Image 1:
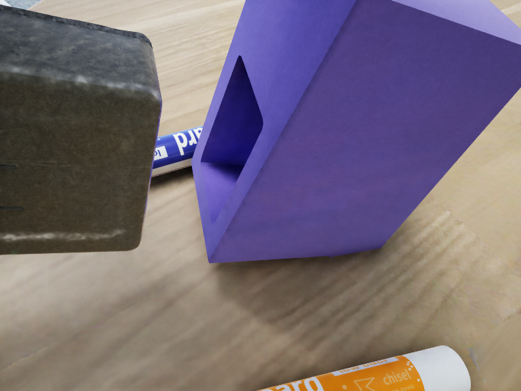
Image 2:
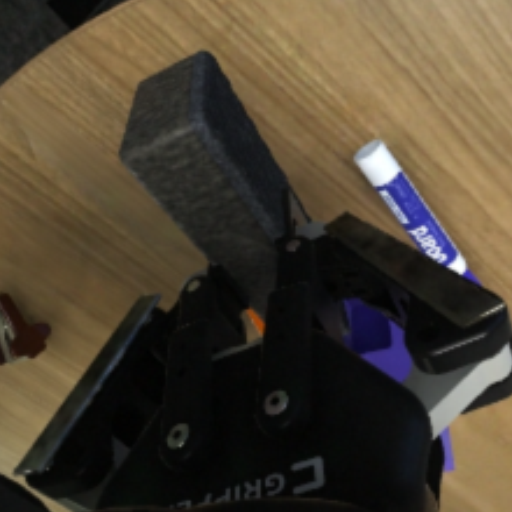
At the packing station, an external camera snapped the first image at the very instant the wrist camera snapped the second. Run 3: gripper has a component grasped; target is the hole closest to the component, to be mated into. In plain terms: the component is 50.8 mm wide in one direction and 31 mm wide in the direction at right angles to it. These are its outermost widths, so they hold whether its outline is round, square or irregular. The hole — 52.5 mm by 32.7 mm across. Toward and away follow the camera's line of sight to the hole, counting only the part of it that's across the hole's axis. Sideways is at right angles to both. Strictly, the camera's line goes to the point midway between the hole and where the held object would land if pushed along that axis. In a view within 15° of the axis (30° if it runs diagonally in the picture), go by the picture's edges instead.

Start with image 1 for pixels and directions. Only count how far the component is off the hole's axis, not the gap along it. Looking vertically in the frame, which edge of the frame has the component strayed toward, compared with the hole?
The bottom edge
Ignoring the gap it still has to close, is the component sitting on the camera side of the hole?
Yes
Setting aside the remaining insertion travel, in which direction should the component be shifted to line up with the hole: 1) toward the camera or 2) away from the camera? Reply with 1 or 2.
2
